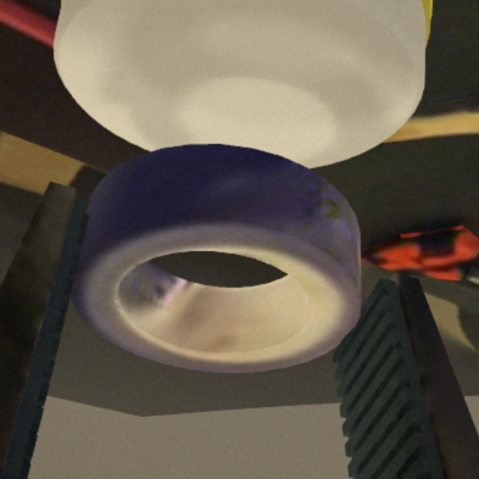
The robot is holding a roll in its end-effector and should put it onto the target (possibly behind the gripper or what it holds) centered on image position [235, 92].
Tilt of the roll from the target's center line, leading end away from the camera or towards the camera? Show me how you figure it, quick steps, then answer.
If it were straight, the roll would be seen about 69° from end-on
It's seen about 53° from end-on
Its rear end leans 69 - 53 = 16° towards the camera, so its leading end points away from the camera
Answer: Away
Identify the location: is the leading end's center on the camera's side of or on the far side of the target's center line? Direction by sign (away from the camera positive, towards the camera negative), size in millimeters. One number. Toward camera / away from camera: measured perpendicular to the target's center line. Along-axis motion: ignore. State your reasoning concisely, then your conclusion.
Leading end at (221, 236), target at (235, 92)
Gap along the axis ≈ 29.7 mm
Pushed straight on, it lands at (236, 107)
Its miss has a component of 15.5 px away from the camera
Scale that way ≈ 2.53 px/mm
Offset = 15.5 / 2.53 = 6.1 mm
Answer: 6.1
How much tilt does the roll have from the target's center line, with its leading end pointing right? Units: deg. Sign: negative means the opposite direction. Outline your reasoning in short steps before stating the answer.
Leading end at (221, 236)
10 mm back along its center line: (217, 277)
If it were straight, that would be at (215, 283)
The difference has a component of 0.7 px right
At about 5.15 px/mm, that's 0.7 / 5.15 = 0.1 mm
Its rear end leans asin(0.1 / 10) = 1° that way, so its leading end points left
Answer: -1
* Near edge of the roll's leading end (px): (232, 142)
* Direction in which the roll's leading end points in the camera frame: [0.09, -0.80, 0.59]
